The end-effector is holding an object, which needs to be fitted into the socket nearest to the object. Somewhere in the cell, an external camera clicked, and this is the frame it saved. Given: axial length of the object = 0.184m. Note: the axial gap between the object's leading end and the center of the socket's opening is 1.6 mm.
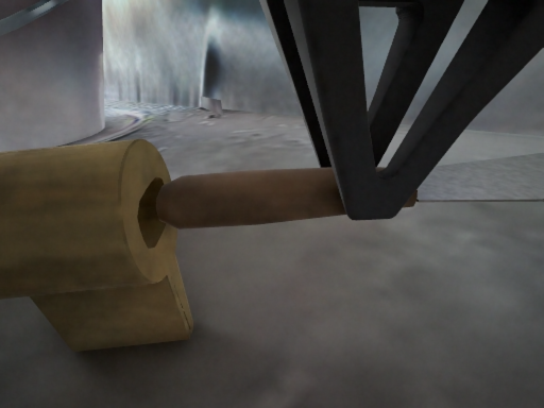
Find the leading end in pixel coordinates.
[161, 202]
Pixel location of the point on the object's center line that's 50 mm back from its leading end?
[317, 191]
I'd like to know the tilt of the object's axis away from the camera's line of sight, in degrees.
76 degrees
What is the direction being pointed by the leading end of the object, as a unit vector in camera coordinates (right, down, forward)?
[-0.99, 0.07, -0.11]
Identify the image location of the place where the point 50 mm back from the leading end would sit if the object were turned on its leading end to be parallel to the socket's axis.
[320, 187]
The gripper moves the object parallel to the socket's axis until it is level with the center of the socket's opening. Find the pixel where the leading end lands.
[156, 202]
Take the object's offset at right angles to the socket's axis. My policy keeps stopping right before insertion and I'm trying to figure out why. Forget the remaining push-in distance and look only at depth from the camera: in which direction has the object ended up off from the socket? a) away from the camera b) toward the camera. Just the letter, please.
a
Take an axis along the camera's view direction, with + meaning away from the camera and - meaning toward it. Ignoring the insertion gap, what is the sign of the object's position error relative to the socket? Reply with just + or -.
+
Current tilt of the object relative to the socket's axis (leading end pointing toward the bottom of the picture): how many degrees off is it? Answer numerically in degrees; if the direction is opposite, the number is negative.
-2
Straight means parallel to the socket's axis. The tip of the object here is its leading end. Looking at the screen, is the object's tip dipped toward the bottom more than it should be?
No
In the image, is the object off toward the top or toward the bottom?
Top
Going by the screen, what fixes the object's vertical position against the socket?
Bring it lower
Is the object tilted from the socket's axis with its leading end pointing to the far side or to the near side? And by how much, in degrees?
Near side, 5 degrees
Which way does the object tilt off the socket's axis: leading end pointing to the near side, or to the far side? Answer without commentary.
Near side
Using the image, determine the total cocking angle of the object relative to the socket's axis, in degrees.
5 degrees
